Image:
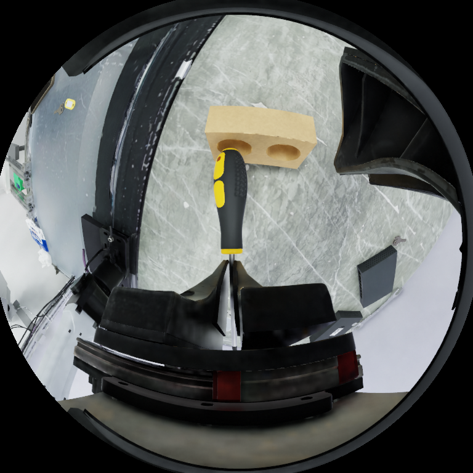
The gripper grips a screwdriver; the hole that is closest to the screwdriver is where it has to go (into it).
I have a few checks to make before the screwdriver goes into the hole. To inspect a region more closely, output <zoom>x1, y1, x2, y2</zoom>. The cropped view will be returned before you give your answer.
<zoom>150, 110, 280, 240</zoom>
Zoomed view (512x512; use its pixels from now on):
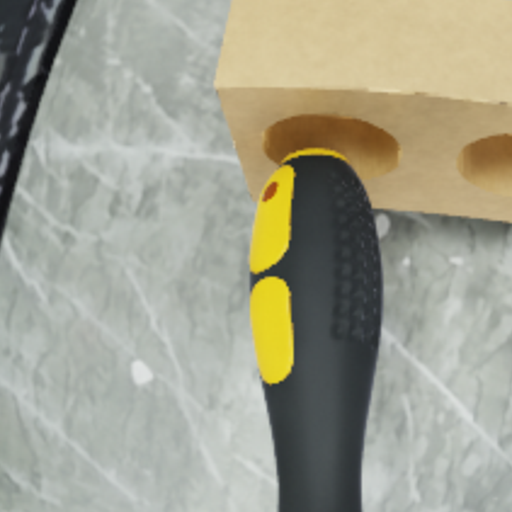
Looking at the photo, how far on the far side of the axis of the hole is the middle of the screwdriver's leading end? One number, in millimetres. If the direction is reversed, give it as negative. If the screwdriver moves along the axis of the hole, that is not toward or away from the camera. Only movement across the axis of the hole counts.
2
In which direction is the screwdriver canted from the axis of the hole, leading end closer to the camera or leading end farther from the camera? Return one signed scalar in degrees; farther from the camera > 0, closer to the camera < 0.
5
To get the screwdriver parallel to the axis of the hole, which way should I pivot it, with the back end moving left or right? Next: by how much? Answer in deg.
5 degrees left
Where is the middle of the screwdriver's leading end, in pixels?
(314, 164)
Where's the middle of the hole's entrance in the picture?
(331, 149)
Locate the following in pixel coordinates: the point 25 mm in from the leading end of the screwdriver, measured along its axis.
(315, 247)
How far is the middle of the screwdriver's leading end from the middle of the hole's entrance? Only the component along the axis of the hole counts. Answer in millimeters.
4 mm
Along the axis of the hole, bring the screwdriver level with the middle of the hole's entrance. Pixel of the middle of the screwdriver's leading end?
(316, 151)
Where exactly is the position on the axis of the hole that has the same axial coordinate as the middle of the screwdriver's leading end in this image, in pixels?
(330, 162)
